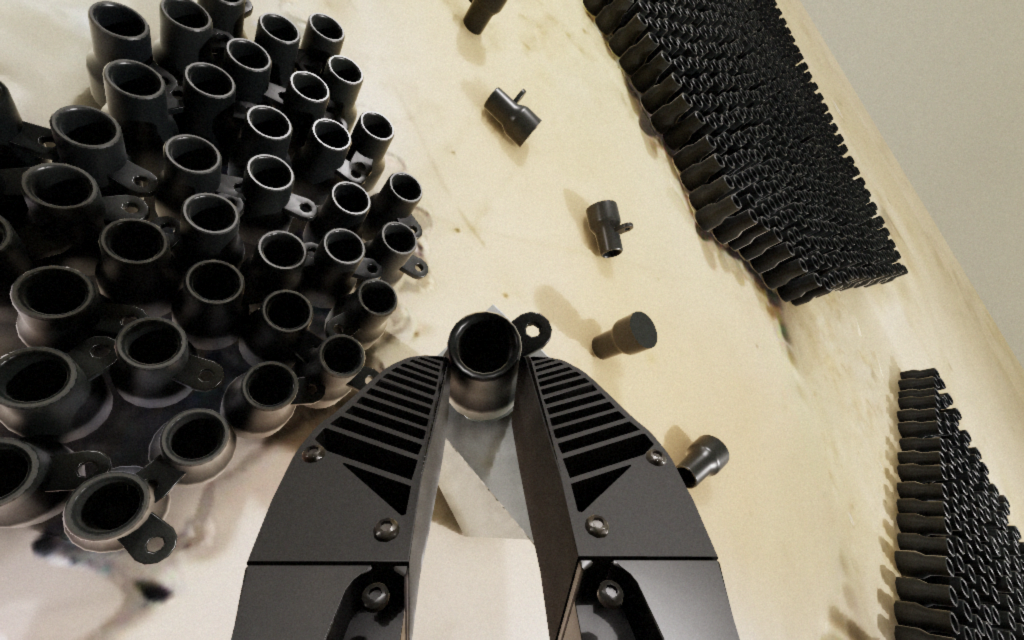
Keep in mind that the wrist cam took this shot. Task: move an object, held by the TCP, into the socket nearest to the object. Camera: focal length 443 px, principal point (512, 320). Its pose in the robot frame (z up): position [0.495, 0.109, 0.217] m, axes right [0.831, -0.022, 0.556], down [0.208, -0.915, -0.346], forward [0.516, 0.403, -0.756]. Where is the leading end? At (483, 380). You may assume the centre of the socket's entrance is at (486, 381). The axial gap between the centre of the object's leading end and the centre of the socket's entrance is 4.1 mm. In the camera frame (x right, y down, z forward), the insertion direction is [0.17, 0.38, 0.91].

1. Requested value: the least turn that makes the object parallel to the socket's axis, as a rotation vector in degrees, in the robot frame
[-2, -14, -2]
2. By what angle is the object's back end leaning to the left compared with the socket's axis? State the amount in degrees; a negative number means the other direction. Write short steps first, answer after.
Leading end at (483, 380)
30 mm back along its center line: (484, 356)
If it were straight, that would be at (458, 352)
The difference has a component of 25.5 px to the right
At about 3.59 px/mm, that's 25.5 / 3.59 = 7.1 mm
Its back end leans asin(7.1 / 30) = 14° that way, so its leading end points to the left
=> -14
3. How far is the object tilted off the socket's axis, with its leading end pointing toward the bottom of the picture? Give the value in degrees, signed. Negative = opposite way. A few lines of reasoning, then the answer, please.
Leading end at (483, 380)
30 mm back along its center line: (484, 356)
If it were straight, that would be at (458, 352)
The difference has a component of 5.0 px toward the bottom of the picture
At about 3.51 px/mm, that's 5.0 / 3.51 = 1.4 mm
Its back end leans asin(1.4 / 30) = 3° that way, so its leading end points toward the top of the picture
=> -3
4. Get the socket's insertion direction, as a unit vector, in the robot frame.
[0.69, 0.01, -0.73]
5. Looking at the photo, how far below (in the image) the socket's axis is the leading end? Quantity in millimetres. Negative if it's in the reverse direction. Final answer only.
0.6
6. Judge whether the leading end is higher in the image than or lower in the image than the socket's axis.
Lower
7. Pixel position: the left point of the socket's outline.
(447, 383)
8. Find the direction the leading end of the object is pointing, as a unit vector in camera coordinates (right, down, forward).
[-0.07, 0.34, 0.94]
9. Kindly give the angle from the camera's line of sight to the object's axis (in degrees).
12
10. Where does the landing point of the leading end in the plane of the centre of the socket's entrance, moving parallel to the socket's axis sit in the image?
(485, 383)
